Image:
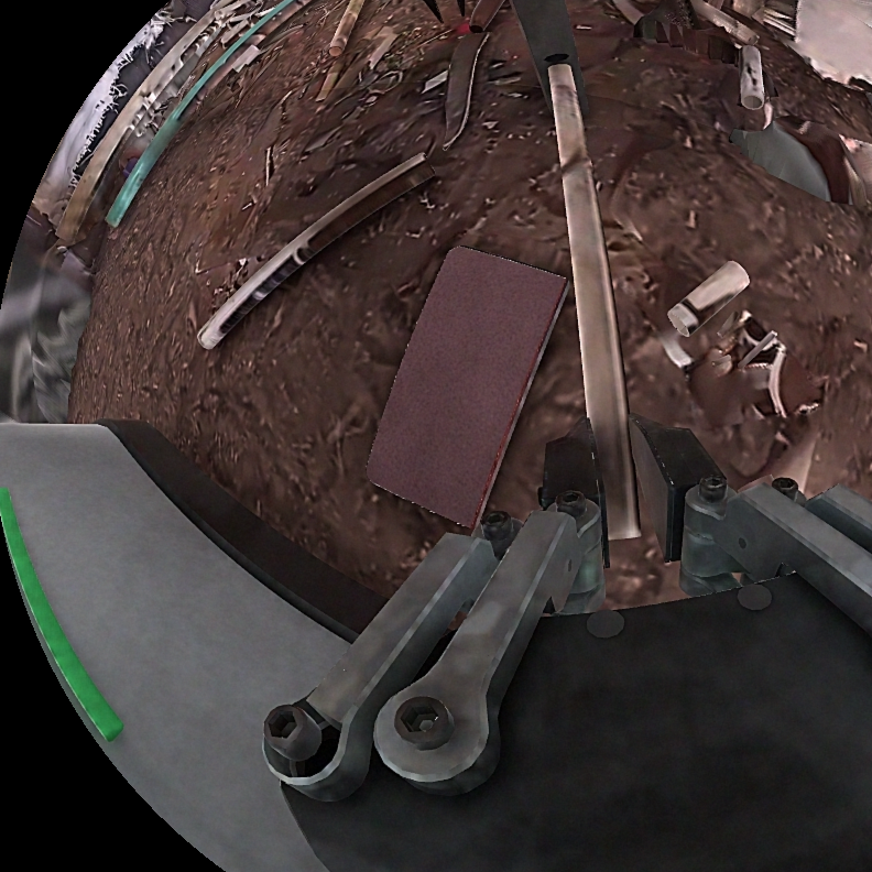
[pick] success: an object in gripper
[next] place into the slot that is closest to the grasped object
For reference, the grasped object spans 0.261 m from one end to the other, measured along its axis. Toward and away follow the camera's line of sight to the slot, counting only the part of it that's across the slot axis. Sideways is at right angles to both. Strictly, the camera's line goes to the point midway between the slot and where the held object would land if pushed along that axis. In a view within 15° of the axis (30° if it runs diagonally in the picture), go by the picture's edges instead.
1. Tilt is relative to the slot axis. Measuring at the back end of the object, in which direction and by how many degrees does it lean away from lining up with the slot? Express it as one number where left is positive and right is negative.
+8°
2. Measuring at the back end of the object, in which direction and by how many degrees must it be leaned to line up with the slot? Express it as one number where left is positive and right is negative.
-8°
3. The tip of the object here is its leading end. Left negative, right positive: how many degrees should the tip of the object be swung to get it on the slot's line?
-8°
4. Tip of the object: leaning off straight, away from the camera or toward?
Away
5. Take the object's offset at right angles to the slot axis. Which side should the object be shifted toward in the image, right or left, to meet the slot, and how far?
Right, 1.6 mm
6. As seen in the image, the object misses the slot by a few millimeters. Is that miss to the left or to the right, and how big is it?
To the left, 1.6 mm
